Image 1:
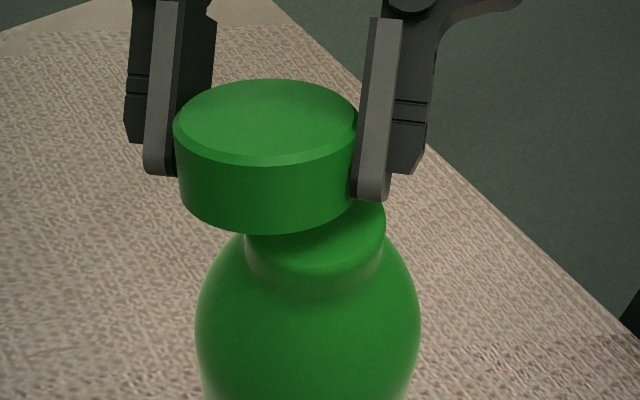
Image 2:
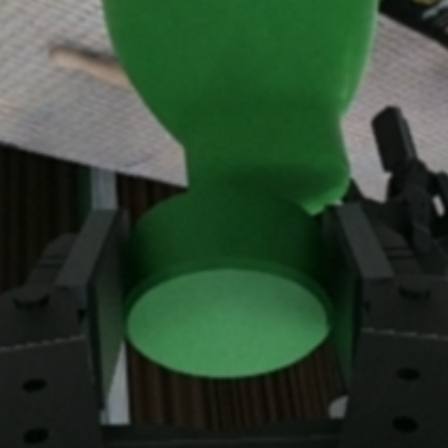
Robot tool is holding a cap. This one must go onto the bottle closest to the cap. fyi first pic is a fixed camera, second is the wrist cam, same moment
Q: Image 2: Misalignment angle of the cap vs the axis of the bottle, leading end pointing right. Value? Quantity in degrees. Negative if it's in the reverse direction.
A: 5
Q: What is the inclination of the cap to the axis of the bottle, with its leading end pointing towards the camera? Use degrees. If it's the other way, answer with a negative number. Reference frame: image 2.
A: -17
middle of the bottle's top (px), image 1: (315, 211)
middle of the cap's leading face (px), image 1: (269, 183)
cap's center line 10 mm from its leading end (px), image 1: (268, 144)
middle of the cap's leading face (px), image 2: (226, 252)
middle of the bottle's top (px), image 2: (271, 195)
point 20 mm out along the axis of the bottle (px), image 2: (286, 289)
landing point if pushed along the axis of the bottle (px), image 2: (221, 206)
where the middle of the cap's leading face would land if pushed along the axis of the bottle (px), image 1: (269, 211)
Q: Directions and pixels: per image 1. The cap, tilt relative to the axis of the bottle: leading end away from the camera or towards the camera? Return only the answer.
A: towards
